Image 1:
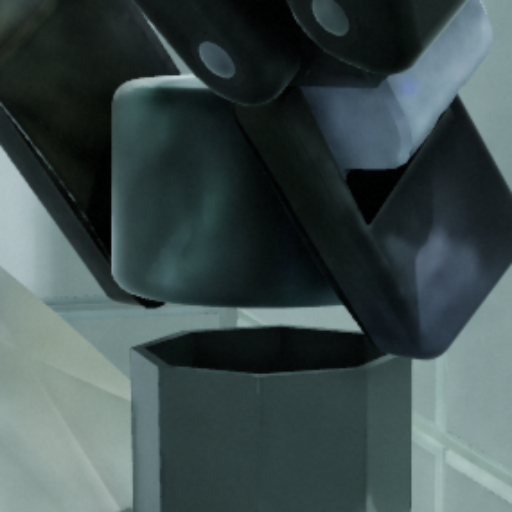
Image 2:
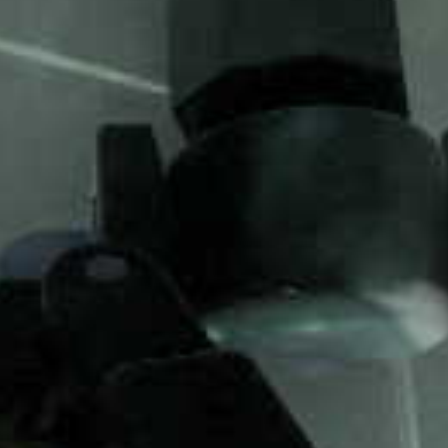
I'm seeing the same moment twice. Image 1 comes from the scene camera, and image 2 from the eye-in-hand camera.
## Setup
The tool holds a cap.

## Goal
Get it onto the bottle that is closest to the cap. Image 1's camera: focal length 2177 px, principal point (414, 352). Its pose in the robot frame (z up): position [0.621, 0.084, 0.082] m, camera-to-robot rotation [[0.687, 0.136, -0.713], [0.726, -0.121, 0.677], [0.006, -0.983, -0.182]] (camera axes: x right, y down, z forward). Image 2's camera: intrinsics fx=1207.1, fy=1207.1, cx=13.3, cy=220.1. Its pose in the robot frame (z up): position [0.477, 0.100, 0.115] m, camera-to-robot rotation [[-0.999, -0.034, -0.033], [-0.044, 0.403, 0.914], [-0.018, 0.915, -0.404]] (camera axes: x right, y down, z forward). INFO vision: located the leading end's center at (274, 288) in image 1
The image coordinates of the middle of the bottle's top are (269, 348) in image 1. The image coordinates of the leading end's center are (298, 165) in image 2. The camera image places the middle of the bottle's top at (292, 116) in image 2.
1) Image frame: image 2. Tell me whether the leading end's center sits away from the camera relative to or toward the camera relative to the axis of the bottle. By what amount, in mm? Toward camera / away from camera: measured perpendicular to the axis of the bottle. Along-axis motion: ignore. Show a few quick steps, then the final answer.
Image 2: leading end at (298, 165), bottle at (292, 116)
Image 1: leading end at (274, 288), bottle at (269, 348)
Let g be the gap along the axis, d the offset away from image 2's camera, and s the offset to the right in image 2
s ≈ 0.3 mm
In image 2 it looks 6.5 mm out along the axis: 0.88 g + 0.47 d = 6.5
In image 1 it looks 0.6 mm across the axis (right is positive): 0.55 d - 0.83 s = 0.6
Solving: g = 6.6 mm, d = 1.5 mm
So: away, 1.5 mm
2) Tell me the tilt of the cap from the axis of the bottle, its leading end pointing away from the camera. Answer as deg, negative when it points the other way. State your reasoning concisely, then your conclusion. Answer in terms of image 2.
If it were straight, the cap would be seen about 64° from end-on
It's seen about 65° from end-on
Its tail end leans 65 - 64 = 1° away from the camera, so its leading end points toward the camera
So: -1
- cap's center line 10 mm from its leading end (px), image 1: (275, 199)
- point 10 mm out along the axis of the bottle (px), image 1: (269, 259)
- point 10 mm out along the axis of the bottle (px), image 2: (298, 185)
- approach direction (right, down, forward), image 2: [0.02, -0.91, 0.40]
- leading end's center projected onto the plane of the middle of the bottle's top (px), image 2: (294, 121)
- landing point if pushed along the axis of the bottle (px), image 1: (275, 345)
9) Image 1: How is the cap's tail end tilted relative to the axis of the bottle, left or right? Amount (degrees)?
right, 1 degree
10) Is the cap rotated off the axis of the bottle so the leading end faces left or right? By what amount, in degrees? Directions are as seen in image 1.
left, 1 degree
